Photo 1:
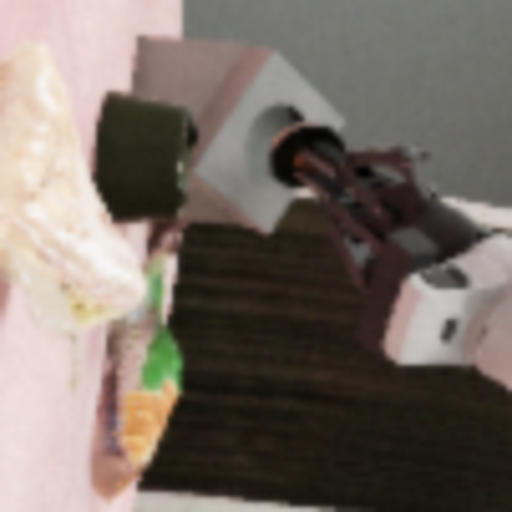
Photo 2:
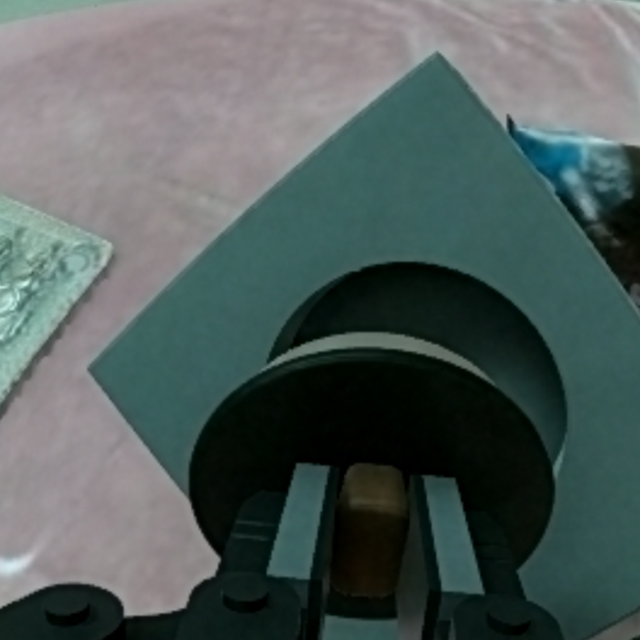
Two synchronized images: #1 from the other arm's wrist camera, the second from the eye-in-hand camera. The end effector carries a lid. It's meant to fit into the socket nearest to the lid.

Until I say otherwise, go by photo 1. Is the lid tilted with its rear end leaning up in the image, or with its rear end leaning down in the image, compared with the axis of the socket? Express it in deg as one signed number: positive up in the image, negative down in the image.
-22

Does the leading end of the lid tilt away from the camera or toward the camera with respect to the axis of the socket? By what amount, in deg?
away, 14°
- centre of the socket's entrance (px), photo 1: [276, 142]
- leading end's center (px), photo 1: [301, 149]
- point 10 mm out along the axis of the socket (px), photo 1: [285, 145]
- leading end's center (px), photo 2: [373, 454]
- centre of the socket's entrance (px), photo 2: [407, 420]
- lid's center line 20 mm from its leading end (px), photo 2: [368, 538]
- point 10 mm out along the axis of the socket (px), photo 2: [397, 434]
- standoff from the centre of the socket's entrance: 26.5 mm
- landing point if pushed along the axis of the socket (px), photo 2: [405, 415]
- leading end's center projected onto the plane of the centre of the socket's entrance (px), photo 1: [277, 141]
